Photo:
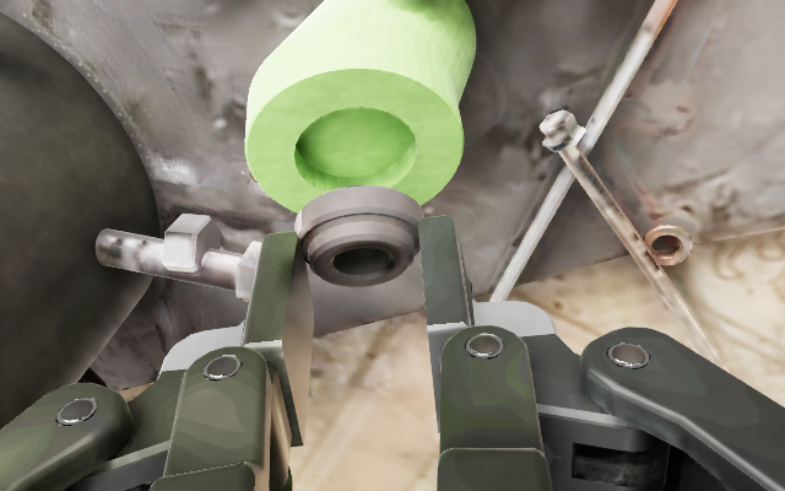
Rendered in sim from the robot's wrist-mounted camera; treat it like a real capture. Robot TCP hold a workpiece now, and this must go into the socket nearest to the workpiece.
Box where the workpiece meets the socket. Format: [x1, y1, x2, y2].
[180, 50, 480, 350]
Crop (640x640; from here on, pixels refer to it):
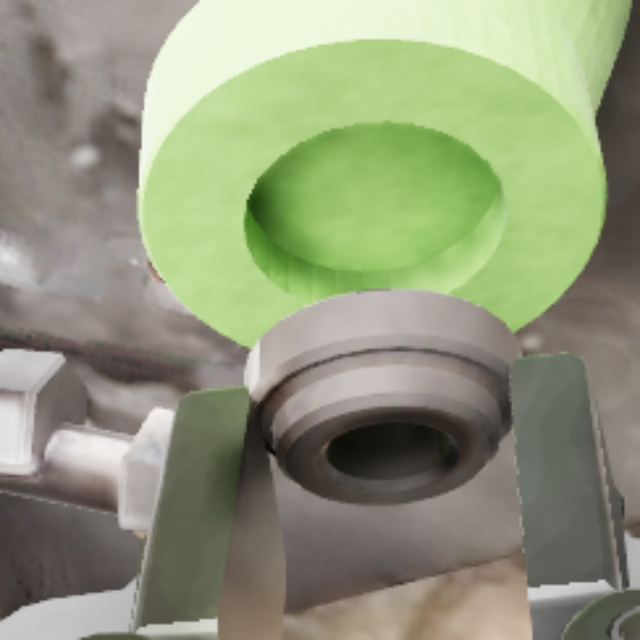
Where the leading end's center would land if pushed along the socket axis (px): (374, 227)
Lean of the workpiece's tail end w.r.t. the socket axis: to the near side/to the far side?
Far side
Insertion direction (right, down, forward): [-0.08, -0.79, 0.61]
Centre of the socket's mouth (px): (375, 224)
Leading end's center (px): (383, 362)
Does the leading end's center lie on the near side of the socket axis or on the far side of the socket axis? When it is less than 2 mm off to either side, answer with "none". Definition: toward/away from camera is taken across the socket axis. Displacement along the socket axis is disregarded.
none
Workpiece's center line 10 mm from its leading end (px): (388, 458)
